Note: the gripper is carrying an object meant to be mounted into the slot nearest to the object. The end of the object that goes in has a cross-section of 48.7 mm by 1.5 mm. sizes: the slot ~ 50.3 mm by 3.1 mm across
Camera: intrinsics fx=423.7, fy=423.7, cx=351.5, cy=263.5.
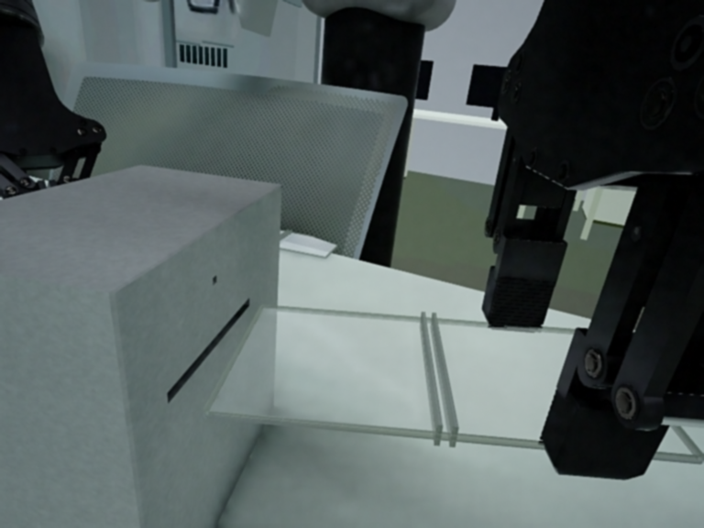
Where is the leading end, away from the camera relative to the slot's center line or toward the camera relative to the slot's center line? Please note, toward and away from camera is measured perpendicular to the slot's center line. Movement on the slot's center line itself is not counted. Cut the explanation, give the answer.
Toward

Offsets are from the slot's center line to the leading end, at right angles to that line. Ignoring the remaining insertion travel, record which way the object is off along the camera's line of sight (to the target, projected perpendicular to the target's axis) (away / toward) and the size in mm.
Toward, 3.2 mm

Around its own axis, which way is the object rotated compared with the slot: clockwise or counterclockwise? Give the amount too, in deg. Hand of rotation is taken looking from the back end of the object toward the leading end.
Counterclockwise, 2°

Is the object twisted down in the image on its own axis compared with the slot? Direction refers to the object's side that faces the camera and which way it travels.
Yes

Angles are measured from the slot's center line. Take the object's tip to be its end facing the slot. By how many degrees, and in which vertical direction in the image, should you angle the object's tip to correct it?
5° up

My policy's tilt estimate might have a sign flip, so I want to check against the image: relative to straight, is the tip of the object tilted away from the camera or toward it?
The tip is tilted toward the camera.

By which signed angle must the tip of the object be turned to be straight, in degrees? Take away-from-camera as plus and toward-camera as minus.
+2°

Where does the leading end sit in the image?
(236, 350)

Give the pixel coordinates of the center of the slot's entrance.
(216, 340)

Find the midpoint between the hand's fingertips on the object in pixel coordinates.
(537, 379)

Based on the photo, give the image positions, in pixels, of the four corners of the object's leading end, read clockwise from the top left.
(260, 304), (261, 308), (202, 418), (201, 413)

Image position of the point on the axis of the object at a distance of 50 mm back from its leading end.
(418, 366)

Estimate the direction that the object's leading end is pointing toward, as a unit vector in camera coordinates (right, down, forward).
[-1.00, -0.07, 0.05]

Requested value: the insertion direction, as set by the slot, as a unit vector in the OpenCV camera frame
[-0.98, -0.15, 0.11]

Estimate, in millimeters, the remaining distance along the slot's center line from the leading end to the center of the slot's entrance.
7.7 mm

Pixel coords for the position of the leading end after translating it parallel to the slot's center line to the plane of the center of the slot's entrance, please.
(210, 345)
